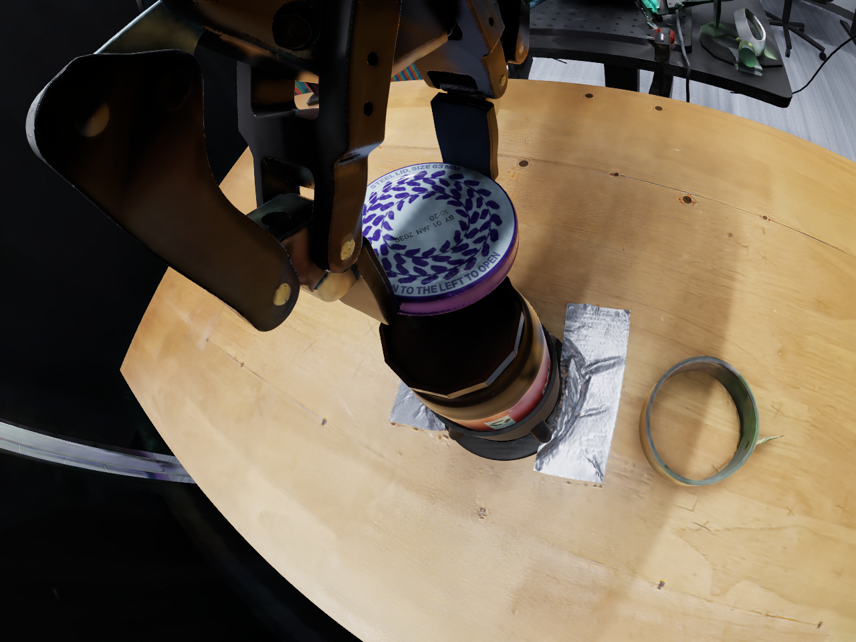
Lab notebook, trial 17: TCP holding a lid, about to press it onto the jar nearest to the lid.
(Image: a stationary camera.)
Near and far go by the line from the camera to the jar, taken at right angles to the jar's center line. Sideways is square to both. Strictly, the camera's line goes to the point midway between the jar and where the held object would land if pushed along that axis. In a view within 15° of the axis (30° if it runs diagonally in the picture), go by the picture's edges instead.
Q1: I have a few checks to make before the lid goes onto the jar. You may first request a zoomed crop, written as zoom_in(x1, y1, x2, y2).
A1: zoom_in(240, 100, 670, 530)
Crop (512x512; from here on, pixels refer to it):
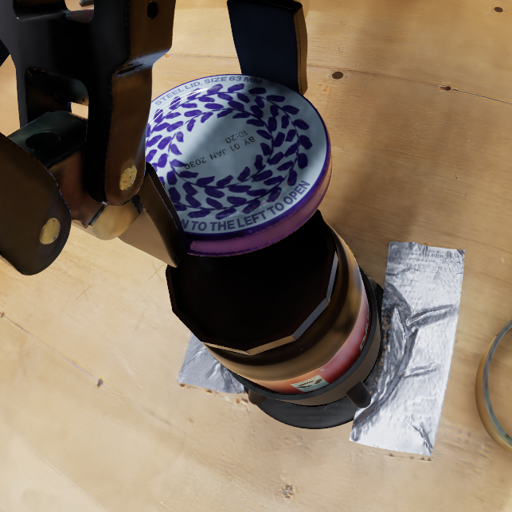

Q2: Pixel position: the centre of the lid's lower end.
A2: (223, 162)

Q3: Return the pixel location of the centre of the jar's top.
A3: (245, 261)

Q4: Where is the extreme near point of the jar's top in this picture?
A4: (293, 333)

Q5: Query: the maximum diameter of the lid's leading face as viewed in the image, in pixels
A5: 213

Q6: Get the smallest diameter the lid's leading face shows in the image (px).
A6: 164

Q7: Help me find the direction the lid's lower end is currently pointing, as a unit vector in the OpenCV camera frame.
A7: [0.13, 0.45, 0.88]

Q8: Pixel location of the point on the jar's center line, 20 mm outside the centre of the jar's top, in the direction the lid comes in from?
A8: (224, 236)

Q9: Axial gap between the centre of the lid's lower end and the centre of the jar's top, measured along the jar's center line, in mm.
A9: 25.6 mm

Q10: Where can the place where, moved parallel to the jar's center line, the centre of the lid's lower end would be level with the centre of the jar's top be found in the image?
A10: (249, 202)

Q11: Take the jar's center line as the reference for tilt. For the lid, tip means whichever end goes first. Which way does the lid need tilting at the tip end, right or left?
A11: Right

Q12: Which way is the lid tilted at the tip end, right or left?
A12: Left

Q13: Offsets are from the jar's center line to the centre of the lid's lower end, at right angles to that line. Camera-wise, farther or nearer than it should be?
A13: Farther
